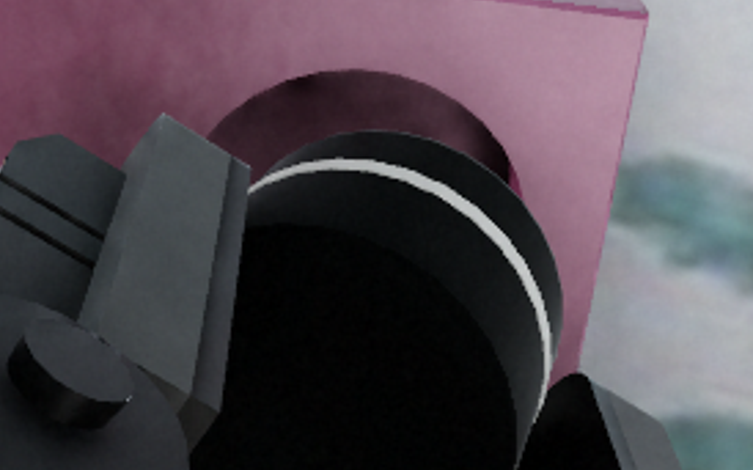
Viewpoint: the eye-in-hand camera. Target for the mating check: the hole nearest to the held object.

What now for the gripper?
Tilt the held object's rear end 19° right, pivoting on its leading end. Move the held object 3 mm left and 1 mm towards the camera. Then push it straight in.
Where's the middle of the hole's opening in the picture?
(350, 236)
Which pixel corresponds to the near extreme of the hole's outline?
(338, 69)
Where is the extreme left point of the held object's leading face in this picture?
(236, 273)
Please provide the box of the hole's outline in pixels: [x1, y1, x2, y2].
[171, 69, 526, 391]
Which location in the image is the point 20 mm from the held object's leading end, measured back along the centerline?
(313, 417)
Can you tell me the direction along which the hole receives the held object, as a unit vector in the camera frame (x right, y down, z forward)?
[-0.09, -0.33, 0.94]
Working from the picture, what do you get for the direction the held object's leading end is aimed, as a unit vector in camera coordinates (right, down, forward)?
[0.23, -0.32, 0.92]
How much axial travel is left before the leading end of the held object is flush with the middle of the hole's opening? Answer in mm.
7 mm
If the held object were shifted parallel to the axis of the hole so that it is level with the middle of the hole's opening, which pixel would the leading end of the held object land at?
(393, 243)
